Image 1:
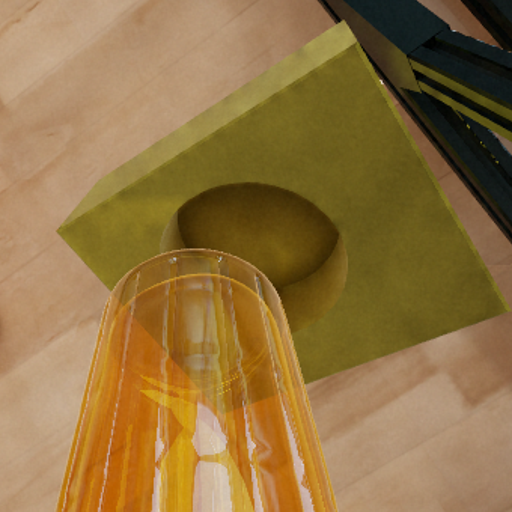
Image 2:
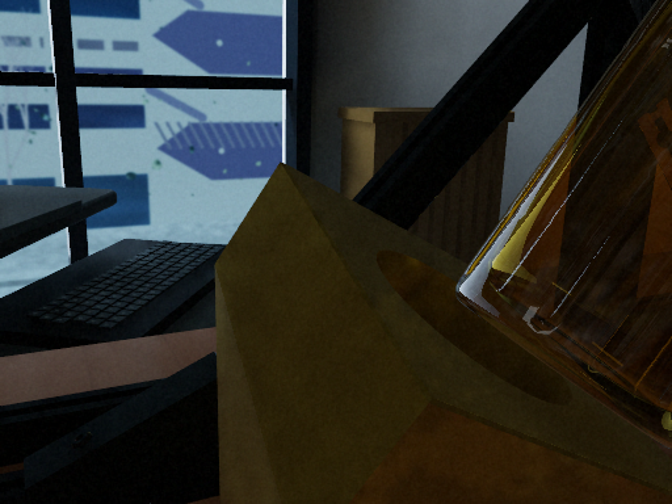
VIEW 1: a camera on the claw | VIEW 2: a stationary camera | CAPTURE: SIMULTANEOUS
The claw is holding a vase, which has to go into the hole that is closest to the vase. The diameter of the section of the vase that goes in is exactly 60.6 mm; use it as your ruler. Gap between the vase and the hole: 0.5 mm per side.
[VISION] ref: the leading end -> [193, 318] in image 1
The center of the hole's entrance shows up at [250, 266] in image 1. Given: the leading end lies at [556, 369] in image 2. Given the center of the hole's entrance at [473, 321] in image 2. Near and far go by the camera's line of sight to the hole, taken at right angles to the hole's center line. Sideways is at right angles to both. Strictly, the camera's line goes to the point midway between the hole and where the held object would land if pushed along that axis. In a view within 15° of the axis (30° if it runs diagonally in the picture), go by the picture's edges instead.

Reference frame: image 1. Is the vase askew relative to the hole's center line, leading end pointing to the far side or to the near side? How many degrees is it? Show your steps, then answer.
If it were straight, the vase would be seen about 43° from end-on
It's seen about 41° from end-on
Its rear end leans 43 - 41 = 2° to the near side, so its leading end points to the far side
So: 2° to the far side
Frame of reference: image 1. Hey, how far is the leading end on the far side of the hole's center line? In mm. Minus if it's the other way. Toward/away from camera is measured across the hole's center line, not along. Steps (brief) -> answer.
Image 1: leading end at [193, 318], hole at [250, 266]
Image 2: leading end at [556, 369], hole at [473, 321]
Let g be the gap along the axis, d the offset away from image 1's camera, and s the offset to the right in image 1
s ≈ -15.0 mm
In image 1 it looks 20.1 mm out along the axis: 0.59 g + 0.8 d + 0.06 s = 20.1
In image 2 it looks 2.8 mm out along the axis: 0.98 g + 0.22 s = 2.8
Solving: g = 6.2 mm, d = 21.7 mm
So: 21.7
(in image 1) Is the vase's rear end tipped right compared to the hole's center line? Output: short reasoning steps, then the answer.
Leading end at [193, 318]
50 mm back along its center line: [196, 458]
If it were straight, that would be at [156, 458]
The difference has a component of 39.6 px right
At about 4.06 px/mm, that's 39.6 / 4.06 = 9.8 mm
Its rear end leans asin(9.8 / 50) = 11° that way, so its leading end points left
So: Yes
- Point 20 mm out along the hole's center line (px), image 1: [245, 307]
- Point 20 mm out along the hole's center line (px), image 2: [520, 260]
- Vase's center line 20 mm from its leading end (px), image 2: [607, 299]
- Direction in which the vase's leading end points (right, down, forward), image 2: [-0.57, 0.82, 0.06]
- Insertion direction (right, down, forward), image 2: [-0.55, 0.79, 0.26]
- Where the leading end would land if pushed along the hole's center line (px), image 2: [538, 389]
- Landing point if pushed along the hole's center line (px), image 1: [197, 306]
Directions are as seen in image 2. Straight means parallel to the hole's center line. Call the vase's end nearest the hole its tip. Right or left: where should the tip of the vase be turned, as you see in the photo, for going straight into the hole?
left
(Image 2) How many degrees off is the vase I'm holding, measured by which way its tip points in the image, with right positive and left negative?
3°
